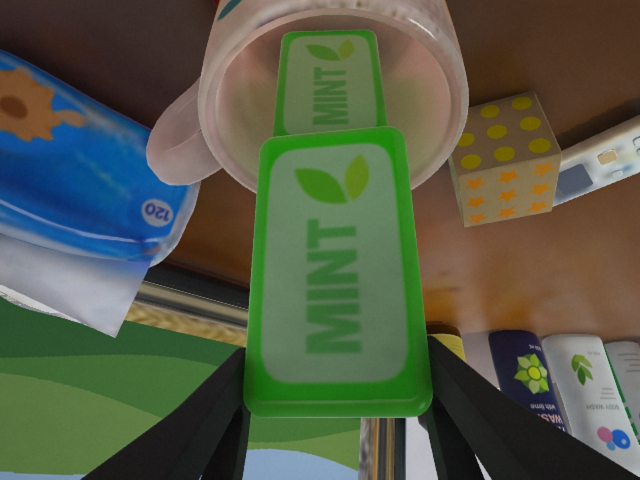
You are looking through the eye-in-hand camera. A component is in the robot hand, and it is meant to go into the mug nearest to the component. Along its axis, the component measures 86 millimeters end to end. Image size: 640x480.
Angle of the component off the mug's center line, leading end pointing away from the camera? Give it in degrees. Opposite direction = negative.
-10

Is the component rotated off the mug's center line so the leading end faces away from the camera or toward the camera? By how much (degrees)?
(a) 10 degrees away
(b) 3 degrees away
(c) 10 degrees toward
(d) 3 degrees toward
c

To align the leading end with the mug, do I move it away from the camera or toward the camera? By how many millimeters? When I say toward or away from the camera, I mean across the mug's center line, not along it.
0 mm

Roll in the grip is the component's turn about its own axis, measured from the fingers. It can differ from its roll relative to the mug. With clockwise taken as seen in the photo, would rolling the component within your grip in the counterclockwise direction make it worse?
Yes

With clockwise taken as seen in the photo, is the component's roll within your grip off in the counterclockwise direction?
Yes

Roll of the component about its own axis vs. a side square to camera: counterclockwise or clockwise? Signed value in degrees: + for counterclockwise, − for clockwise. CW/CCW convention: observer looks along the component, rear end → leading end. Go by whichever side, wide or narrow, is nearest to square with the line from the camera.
6
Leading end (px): [333, 147]
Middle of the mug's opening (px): [332, 135]
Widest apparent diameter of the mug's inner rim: 244 px
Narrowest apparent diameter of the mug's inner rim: 191 px
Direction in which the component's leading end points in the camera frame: [0.00, -0.92, 0.40]
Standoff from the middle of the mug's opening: 6 mm
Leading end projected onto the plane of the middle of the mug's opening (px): [333, 135]
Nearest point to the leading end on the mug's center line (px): [332, 147]
